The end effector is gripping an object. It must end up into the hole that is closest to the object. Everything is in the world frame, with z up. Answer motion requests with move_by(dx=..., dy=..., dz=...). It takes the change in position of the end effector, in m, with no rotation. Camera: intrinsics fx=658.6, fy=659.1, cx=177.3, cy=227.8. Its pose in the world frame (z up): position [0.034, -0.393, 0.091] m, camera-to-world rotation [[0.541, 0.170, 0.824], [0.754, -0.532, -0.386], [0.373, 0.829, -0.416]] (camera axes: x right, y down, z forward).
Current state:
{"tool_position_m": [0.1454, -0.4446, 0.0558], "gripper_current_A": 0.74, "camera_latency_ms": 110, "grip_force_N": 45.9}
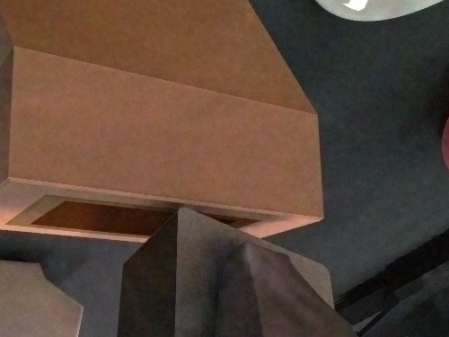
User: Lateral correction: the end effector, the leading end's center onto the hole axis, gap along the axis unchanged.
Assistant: move_by(dx=-0.0091, dy=-0.0155, dz=-0.0074)

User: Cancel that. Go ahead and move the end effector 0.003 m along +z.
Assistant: move_by(dx=0.0000, dy=0.0000, dz=0.0030)

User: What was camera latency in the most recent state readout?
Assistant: 110 ms
